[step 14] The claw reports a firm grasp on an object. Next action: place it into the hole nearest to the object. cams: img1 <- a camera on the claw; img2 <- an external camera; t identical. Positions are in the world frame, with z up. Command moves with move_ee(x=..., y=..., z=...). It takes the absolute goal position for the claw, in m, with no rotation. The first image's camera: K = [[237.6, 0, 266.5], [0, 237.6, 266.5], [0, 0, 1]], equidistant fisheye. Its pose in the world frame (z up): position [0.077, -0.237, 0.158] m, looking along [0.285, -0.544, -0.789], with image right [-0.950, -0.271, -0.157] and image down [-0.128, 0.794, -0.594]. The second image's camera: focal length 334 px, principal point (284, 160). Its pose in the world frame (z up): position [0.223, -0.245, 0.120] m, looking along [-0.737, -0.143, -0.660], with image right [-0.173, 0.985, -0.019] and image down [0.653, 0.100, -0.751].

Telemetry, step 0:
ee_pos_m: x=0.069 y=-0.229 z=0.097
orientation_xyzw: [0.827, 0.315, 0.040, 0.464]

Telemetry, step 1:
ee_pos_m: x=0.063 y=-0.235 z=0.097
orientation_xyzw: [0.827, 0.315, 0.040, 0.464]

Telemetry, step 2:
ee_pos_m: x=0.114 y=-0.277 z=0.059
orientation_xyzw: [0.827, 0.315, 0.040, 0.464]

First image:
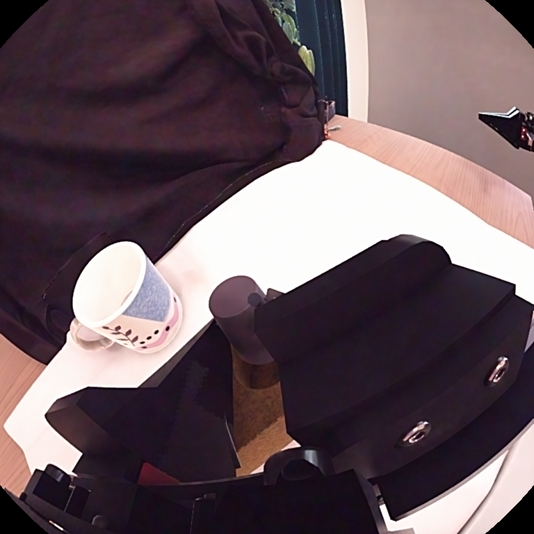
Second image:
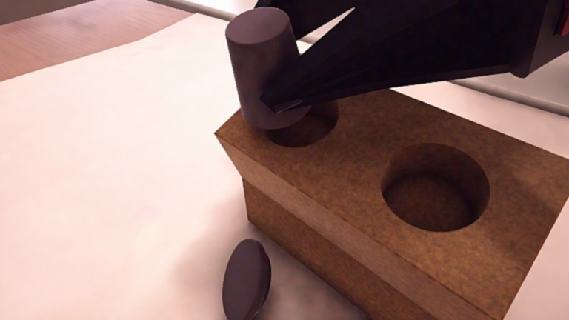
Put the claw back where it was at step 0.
move_ee(x=0.069, y=-0.229, z=0.097)
